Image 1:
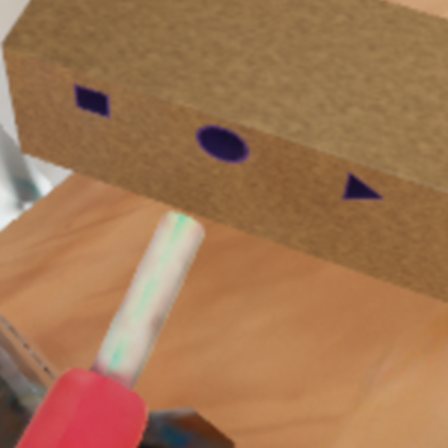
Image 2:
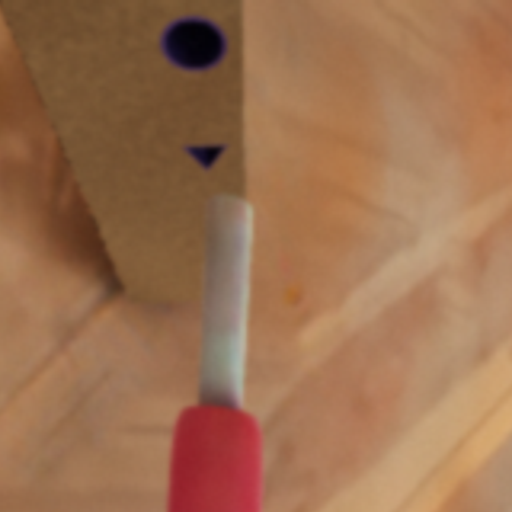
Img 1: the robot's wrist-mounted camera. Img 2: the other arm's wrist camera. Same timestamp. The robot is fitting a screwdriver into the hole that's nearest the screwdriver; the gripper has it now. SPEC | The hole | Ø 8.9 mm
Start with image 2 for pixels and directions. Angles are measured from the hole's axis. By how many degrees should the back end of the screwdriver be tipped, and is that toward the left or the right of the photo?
8°, toward the right.

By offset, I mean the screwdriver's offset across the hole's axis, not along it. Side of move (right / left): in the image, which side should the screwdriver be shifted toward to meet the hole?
Left

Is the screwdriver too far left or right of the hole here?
right

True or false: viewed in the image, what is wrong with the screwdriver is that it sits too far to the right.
True
